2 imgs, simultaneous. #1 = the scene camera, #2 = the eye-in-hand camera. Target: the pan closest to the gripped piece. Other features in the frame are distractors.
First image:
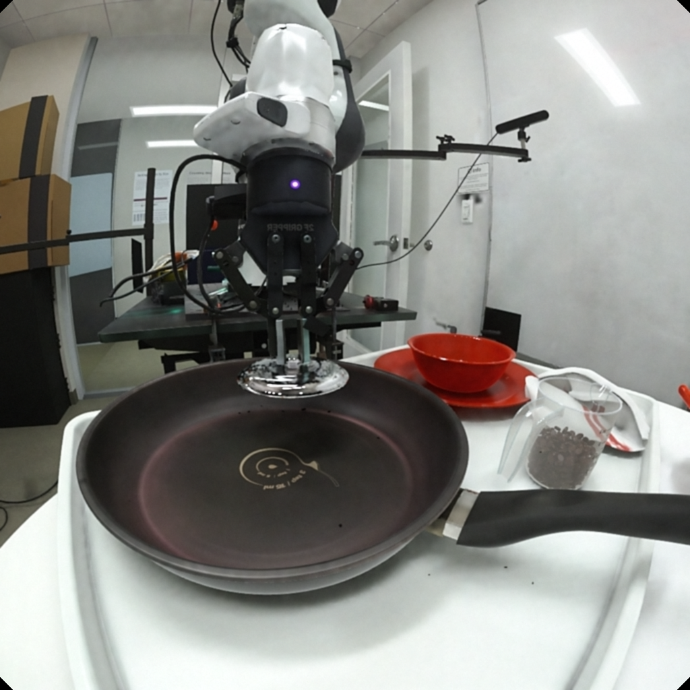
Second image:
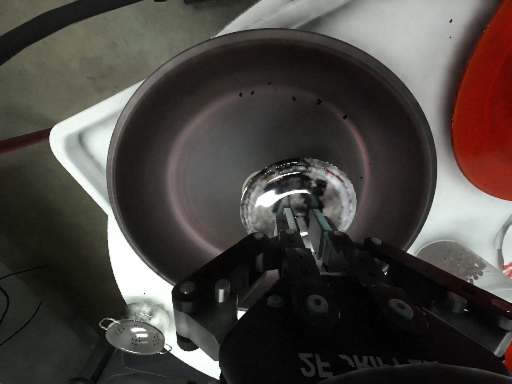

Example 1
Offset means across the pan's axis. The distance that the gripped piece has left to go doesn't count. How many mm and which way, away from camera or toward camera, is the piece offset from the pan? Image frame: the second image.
22.8 mm toward the camera.
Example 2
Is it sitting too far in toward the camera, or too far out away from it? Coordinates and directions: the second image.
Too far in toward the camera
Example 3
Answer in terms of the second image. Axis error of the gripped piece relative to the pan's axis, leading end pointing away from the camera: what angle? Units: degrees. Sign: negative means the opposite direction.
+1
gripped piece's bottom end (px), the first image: (292, 376)
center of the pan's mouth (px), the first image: (268, 413)
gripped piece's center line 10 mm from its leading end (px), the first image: (292, 365)
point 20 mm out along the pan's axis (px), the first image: (267, 391)
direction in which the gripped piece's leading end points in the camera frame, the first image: [-0.02, 0.97, 0.25]
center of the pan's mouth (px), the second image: (266, 221)
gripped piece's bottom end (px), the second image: (296, 211)
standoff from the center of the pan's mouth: 20.5 mm
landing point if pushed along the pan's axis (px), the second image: (293, 199)
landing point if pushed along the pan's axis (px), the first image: (293, 397)
